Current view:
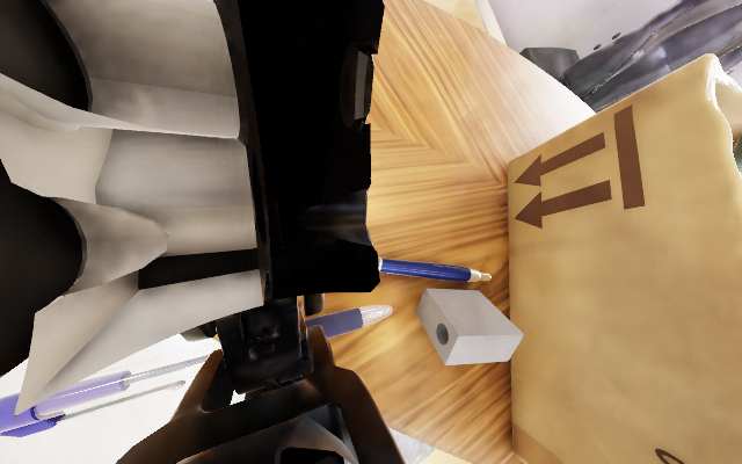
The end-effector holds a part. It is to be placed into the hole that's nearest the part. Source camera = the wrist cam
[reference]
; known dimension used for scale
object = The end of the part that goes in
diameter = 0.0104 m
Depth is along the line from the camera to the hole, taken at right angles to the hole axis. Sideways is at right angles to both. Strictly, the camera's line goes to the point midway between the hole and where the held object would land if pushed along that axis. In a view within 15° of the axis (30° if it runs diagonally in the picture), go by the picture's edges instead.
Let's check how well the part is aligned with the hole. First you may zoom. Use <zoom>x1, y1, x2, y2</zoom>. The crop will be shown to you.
<zoom>310, 220, 500, 410</zoom>
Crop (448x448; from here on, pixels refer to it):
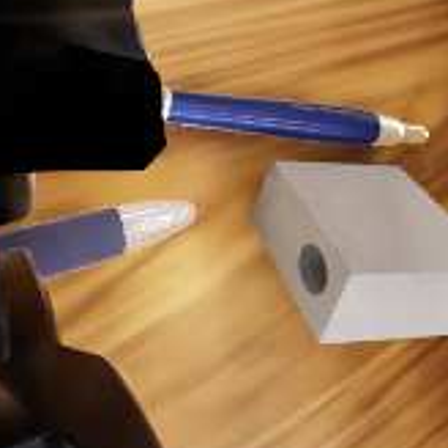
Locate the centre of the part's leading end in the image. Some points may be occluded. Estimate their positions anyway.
[191, 210]
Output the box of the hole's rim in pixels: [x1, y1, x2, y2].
[298, 243, 327, 295]
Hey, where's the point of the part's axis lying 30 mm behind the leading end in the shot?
[58, 246]
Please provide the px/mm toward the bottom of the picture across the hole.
4.7
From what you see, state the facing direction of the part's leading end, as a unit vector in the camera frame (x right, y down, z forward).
[0.92, -0.10, 0.38]
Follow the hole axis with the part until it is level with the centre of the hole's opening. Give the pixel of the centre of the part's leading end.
[313, 212]
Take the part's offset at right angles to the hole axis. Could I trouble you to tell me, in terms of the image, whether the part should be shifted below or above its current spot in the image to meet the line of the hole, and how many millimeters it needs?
Below, 12 mm
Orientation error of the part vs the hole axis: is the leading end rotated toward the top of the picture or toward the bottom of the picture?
up
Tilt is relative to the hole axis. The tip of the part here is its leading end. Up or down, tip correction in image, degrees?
Down 13.5°
